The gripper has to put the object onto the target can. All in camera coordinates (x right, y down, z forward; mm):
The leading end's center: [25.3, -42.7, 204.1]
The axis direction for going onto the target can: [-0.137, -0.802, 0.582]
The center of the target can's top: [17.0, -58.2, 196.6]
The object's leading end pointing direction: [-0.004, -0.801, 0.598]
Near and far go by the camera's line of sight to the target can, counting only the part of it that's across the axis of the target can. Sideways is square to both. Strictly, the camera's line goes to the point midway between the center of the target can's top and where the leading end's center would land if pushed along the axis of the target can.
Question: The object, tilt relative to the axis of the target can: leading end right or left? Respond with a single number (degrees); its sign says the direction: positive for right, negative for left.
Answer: 7

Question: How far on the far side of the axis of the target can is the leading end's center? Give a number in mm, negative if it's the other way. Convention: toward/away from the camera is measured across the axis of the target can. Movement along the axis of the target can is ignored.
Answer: 16.7

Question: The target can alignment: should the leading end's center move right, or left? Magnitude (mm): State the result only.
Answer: Left, 2.1 mm

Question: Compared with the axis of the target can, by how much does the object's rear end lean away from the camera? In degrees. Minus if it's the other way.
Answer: -3
